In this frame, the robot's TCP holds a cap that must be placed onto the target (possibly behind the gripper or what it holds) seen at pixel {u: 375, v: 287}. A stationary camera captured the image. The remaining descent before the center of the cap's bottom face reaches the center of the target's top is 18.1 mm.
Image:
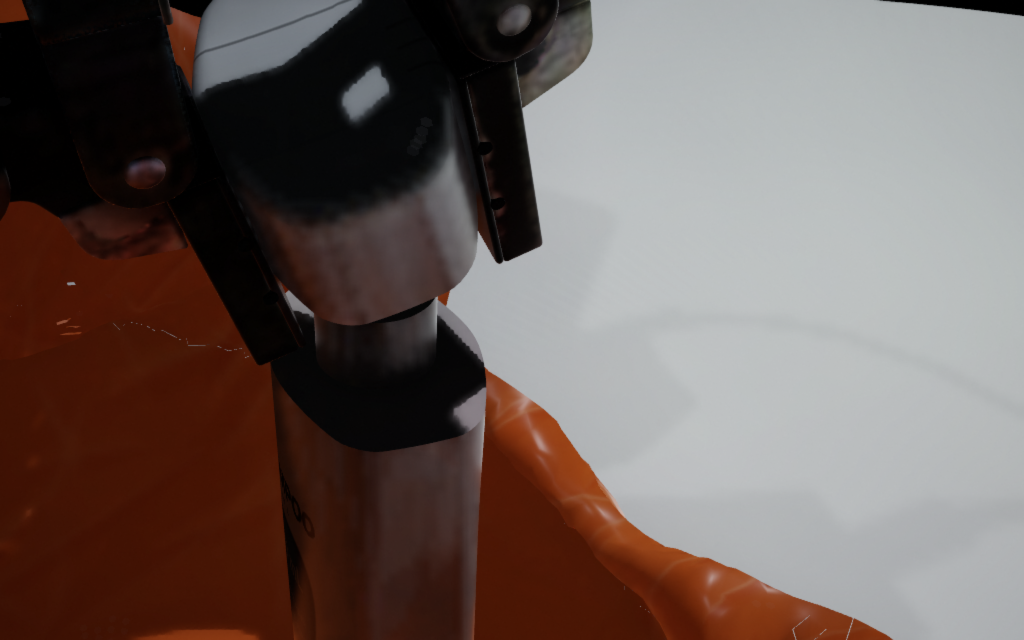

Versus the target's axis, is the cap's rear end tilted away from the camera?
No
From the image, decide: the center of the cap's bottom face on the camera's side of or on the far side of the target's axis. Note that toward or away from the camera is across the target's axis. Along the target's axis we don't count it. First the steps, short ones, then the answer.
Bottom at (354, 186), target at (375, 287)
Gap along the axis ≈ 18.1 mm
Pushed straight on, it lands at (357, 299)
Its miss has a component of 11.8 px towards the camera
Scale that way ≈ 3.74 px/mm
Offset = 11.8 / 3.74 = 3.2 mm
Final answer: Camera's side
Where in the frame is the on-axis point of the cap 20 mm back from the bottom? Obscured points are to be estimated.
(316, 78)
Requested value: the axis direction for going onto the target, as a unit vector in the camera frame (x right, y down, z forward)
[-0.06, 0.83, 0.55]
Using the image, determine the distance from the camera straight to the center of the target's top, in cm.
17.7 cm
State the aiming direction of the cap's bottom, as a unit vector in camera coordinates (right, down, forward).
[0.12, 0.56, 0.82]
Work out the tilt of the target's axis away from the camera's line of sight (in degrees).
58°
